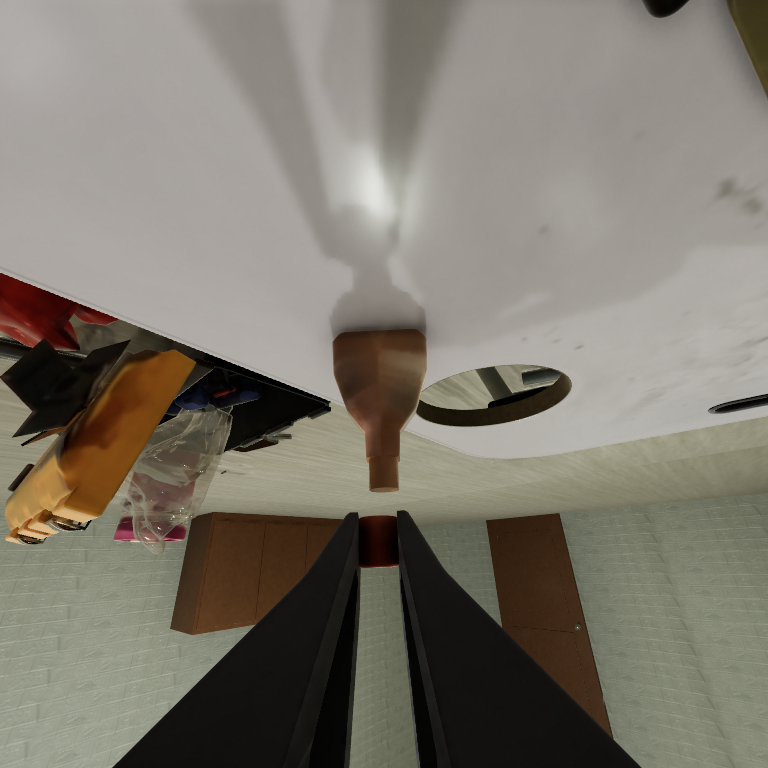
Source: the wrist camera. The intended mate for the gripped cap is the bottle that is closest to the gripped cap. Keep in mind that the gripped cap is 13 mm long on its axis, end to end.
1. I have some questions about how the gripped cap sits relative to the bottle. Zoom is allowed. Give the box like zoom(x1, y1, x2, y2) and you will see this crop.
zoom(320, 450, 450, 580)
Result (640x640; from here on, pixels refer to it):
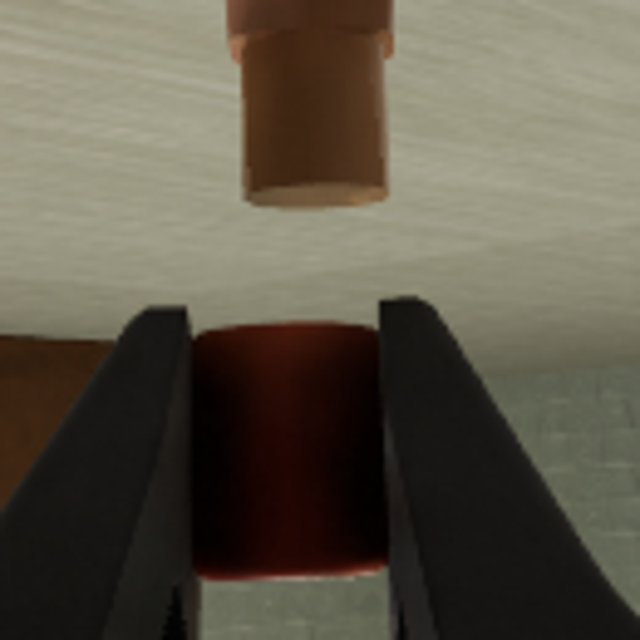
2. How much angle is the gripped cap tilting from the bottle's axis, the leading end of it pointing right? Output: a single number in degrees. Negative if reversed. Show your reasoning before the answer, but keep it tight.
Leading end at (285, 331)
10 mm back along its center line: (289, 512)
If it were straight, that would be at (289, 512)
The difference has a component of 0.5 px right
At about 17.01 px/mm, that's 0.5 / 17.01 = 0.0 mm
Its tail end leans asin(0.0 / 10) = 0° that way
Answer: 0
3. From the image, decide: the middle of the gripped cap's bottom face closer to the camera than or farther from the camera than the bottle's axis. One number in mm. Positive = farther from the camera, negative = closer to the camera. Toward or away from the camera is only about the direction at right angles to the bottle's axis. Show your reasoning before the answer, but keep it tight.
Leading end at (285, 331), bottle at (317, 197)
Gap along the axis ≈ 7.6 mm
Pushed straight on, it lands at (282, 202)
Its miss has a component of 4.4 px farther from the camera
Scale that way ≈ 2.67 px/mm
Offset = 4.4 / 2.67 = 1.6 mm
Answer: +1.6
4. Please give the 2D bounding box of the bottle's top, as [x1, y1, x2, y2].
[243, 184, 391, 209]
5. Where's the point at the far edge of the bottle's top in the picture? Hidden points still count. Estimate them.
(317, 209)
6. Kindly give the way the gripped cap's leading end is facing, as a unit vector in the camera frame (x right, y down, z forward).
[-0.04, -0.89, 0.45]
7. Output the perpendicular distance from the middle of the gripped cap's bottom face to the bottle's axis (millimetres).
2.8 mm
